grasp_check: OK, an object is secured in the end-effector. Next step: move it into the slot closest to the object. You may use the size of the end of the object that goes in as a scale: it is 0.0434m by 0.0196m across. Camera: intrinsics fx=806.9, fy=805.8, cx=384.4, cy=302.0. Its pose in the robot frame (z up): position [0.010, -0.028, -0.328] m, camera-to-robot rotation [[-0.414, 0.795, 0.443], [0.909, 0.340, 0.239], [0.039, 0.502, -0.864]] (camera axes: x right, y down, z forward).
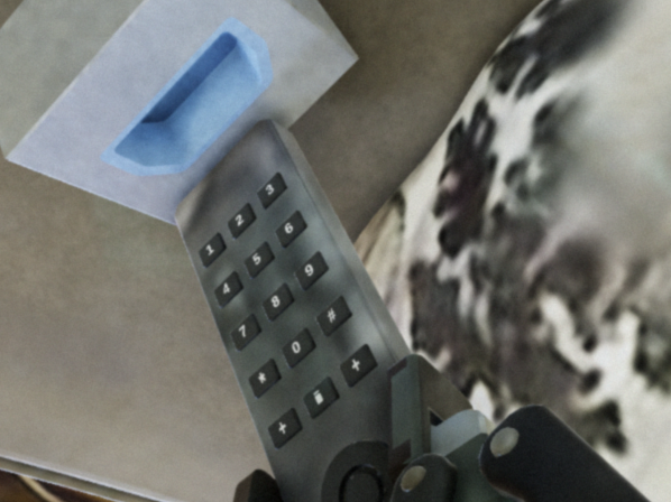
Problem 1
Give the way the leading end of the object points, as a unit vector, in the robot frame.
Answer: [-0.17, -0.49, -0.85]
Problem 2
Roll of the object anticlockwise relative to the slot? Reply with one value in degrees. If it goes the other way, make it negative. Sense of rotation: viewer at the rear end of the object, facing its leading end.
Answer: 1
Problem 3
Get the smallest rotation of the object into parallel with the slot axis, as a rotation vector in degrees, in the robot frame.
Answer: [-5, 2, 0]
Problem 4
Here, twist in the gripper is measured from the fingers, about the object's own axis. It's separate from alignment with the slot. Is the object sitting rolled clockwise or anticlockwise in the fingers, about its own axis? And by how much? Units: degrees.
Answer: 1° anticlockwise
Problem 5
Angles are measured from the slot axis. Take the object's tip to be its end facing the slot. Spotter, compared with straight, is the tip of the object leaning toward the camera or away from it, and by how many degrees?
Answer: Away from the camera, 5°
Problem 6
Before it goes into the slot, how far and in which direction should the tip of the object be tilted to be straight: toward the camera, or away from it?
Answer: 5° toward the camera
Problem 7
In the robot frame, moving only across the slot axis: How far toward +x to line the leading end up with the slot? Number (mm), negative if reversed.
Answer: -19.5
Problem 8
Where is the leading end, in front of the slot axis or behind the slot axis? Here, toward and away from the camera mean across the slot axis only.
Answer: Behind
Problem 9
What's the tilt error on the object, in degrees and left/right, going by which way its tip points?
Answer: 2° right
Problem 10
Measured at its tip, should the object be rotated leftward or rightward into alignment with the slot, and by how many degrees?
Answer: Leftward, 2°
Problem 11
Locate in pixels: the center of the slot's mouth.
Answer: [196, 109]
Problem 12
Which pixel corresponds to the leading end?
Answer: [240, 177]
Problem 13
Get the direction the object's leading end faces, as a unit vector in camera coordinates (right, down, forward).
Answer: [-0.41, -0.73, 0.54]
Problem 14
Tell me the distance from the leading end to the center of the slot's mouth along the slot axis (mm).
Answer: 2.1
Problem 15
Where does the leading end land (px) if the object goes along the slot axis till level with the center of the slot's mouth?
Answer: [237, 172]
